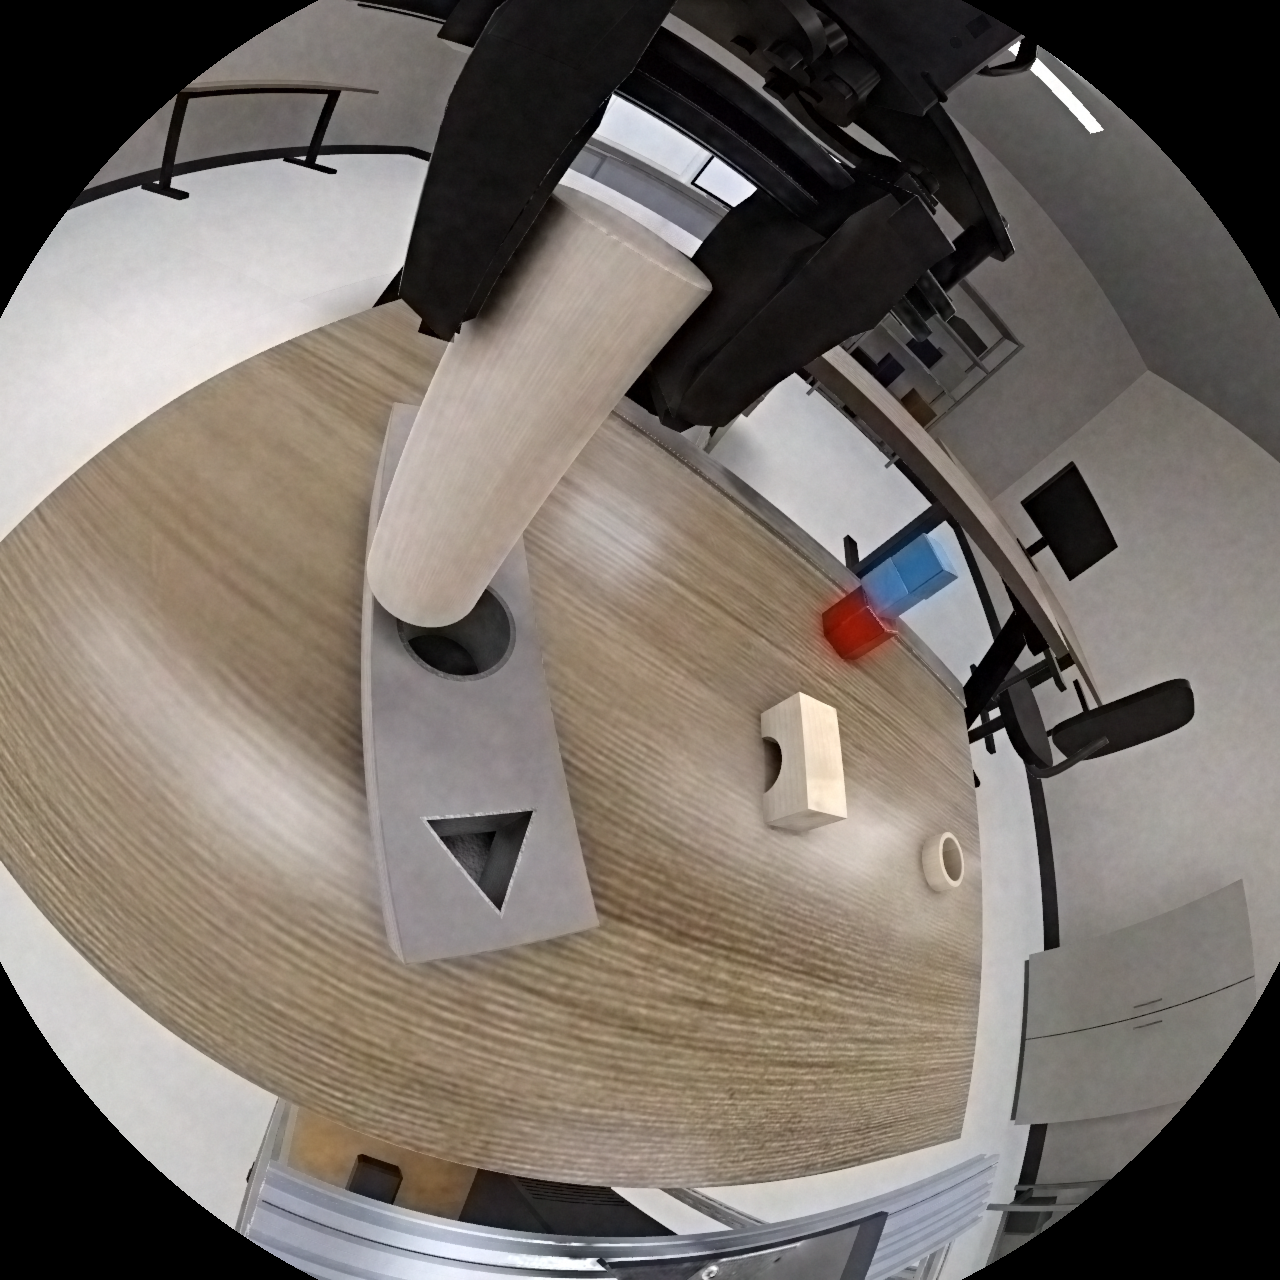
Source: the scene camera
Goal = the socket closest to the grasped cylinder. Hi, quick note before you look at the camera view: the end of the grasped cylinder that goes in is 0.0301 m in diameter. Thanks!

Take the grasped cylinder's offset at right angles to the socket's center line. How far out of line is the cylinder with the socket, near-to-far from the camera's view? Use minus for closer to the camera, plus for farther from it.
+1 mm
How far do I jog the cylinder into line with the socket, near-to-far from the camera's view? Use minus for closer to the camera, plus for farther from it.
-1 mm
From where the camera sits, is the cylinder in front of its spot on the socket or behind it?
behind
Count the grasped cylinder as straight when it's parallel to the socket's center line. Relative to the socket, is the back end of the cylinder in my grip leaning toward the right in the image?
Yes
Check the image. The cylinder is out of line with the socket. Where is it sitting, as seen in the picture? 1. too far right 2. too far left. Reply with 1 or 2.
2
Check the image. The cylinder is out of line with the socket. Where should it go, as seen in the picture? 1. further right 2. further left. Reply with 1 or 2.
1
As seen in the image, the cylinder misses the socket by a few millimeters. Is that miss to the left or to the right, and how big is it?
To the left, 13 mm
